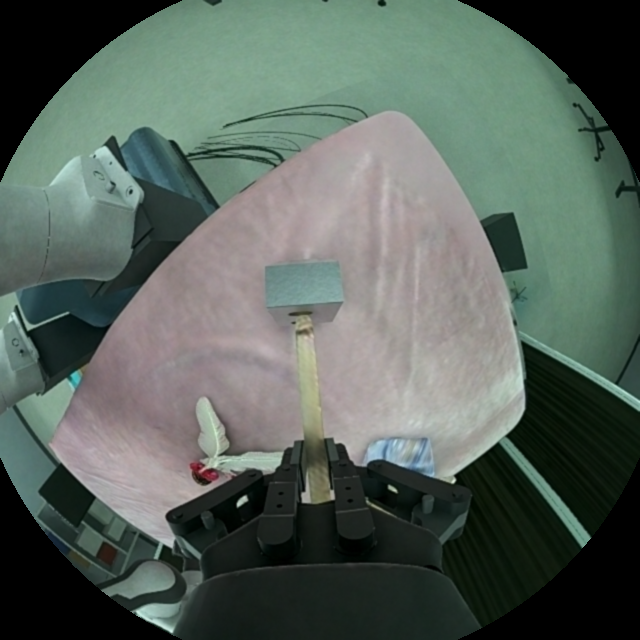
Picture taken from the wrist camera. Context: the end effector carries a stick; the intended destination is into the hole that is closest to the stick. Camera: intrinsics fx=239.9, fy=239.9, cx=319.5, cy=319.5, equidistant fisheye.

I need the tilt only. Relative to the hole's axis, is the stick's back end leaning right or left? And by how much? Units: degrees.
0°
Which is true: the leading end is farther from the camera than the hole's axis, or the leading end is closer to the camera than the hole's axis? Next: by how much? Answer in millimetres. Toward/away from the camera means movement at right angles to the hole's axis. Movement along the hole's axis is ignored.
Unclear from this view: probably between 8.0 mm closer and 8.0 mm farther. A closer look or another angle would help.
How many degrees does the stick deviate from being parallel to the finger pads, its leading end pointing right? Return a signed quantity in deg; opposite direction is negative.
0
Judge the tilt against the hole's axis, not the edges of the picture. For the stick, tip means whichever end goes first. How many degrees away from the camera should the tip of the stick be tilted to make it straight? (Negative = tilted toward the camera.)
-11°
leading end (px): (303, 316)
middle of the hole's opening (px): (300, 313)
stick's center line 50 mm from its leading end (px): (308, 376)
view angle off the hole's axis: 77°
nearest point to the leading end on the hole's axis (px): (300, 316)
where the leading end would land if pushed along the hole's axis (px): (302, 313)
